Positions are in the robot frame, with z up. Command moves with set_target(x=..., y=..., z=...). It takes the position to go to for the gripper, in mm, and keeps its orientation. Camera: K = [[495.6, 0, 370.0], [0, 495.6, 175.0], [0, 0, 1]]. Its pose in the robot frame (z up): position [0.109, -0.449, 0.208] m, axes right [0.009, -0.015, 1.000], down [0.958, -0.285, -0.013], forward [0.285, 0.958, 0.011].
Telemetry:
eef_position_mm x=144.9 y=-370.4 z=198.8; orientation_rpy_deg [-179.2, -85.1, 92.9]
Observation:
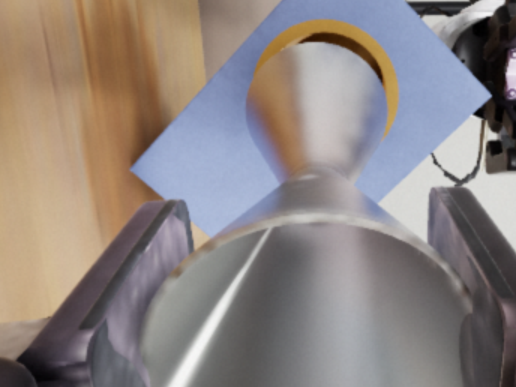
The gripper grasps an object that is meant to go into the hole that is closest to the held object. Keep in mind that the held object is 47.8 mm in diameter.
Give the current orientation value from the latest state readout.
[-179.2, -85.1, 92.9]
